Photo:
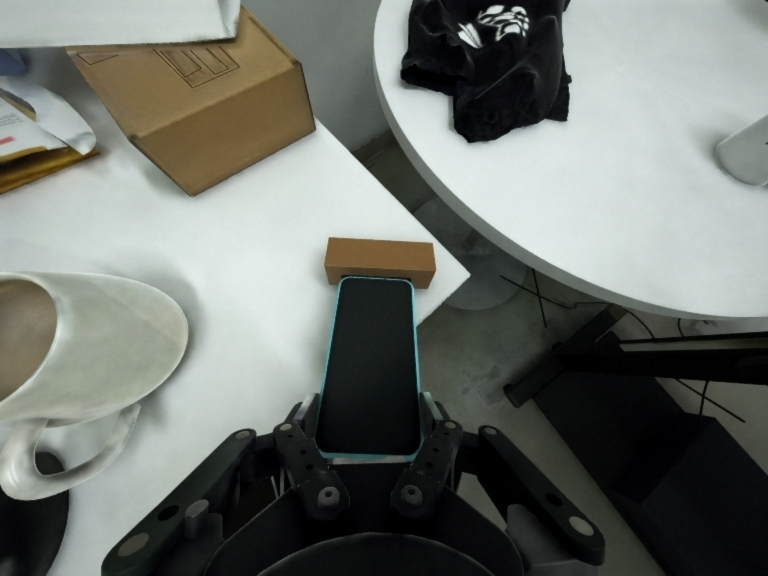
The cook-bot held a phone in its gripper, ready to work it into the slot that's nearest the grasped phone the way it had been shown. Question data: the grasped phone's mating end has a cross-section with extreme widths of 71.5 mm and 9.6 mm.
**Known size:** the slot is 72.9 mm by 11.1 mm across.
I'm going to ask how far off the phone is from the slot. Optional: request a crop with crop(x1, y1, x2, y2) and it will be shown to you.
crop(230, 210, 510, 490)
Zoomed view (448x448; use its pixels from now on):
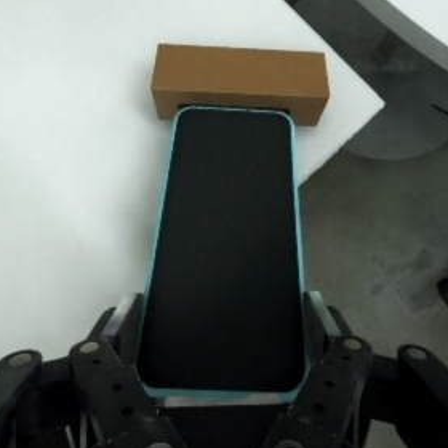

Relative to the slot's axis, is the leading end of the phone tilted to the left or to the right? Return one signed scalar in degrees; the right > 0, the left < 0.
1

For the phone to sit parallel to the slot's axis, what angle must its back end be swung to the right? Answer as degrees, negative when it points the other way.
1

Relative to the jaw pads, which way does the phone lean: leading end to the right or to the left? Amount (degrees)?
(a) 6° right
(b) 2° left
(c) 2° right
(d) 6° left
c

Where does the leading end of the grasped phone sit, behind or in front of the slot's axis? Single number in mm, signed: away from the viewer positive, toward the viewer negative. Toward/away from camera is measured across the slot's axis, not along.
-11

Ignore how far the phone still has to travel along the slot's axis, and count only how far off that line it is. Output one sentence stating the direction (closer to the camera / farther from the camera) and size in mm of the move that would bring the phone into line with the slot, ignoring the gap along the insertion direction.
Move it 11 mm farther from the camera.

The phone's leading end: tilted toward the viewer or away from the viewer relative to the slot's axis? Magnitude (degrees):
5° away
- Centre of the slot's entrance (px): (234, 110)
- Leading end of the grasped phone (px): (234, 111)
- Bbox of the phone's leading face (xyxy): [185, 104, 283, 117]
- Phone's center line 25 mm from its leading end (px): (232, 145)
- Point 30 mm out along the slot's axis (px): (233, 152)
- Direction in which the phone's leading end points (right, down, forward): [0.02, -0.81, 0.59]
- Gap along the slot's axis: 7 mm
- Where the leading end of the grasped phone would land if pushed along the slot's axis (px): (235, 101)
